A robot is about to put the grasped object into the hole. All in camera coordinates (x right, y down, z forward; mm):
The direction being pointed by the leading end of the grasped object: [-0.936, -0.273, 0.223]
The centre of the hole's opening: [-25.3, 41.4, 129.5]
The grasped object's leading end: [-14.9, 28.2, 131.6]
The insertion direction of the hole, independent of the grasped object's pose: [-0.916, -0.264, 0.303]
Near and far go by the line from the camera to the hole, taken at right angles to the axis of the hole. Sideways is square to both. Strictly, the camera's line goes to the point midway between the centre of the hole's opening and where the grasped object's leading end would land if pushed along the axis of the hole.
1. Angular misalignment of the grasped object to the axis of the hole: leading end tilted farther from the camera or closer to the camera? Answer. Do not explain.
Closer

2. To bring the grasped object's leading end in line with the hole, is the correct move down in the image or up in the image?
Down

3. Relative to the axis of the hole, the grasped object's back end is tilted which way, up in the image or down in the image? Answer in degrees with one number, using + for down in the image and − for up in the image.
-1.3
